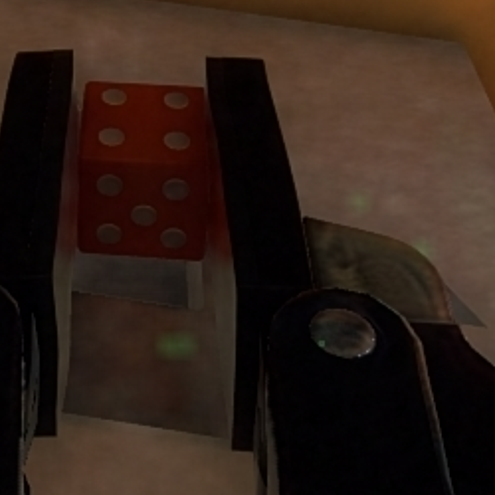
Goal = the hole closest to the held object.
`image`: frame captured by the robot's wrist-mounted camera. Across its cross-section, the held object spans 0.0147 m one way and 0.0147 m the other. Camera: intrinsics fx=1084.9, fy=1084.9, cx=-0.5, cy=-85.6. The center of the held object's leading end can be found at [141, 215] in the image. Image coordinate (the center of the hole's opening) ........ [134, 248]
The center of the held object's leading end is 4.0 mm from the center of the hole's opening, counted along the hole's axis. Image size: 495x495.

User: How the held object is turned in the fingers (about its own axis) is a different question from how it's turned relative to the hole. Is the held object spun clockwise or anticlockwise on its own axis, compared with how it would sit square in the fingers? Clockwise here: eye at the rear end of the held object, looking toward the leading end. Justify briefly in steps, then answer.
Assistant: Across its leading end, its midline runs from [81, 211] to [203, 219]
Square in the fingers, that would run from [81, 212] to [203, 217]
So it's rolled about 2° clockwise
Answer: Clockwise
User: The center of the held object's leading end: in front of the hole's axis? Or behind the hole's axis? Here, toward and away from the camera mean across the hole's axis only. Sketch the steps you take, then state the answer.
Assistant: Leading end at [141, 215], hole at [134, 248]
Gap along the axis ≈ 4.0 mm
Pushed straight in, it lands at [136, 239]
Its miss has a component of 9.8 px away from the viewer
Scale that way ≈ 5.85 px/mm
Offset = 9.8 / 5.85 = 1.7 mm
Answer: Behind
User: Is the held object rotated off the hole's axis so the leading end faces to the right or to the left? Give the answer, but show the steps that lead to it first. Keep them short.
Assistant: Leading end at [141, 215]
10 mm back along its center line: [143, 151]
If it were straight, that would be at [154, 151]
The difference has a component of 10.8 px to the left
At about 8.68 px/mm, that's 10.8 / 8.68 = 1.2 mm
Its rear end leans asin(1.2 / 10) = 7° that way, so its leading end points to the right
Answer: Right
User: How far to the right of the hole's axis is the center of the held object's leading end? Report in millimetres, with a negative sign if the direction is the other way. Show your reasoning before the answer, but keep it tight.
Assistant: Leading end at [141, 215], hole at [134, 248]
Gap along the axis ≈ 4.0 mm
Pushed straight in, it lands at [136, 239]
Its miss has a component of 0.7 px to the right
Scale that way ≈ 8.3 px/mm
Offset = 0.7 / 8.3 = 0.1 mm
Answer: 0.1
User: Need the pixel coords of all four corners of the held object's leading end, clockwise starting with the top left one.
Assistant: [85, 170], [201, 177], [205, 265], [76, 256]
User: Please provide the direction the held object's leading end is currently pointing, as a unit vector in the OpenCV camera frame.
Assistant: [0.04, 0.88, 0.47]
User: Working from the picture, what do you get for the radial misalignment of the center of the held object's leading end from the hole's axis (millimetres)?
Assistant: 1.7 mm
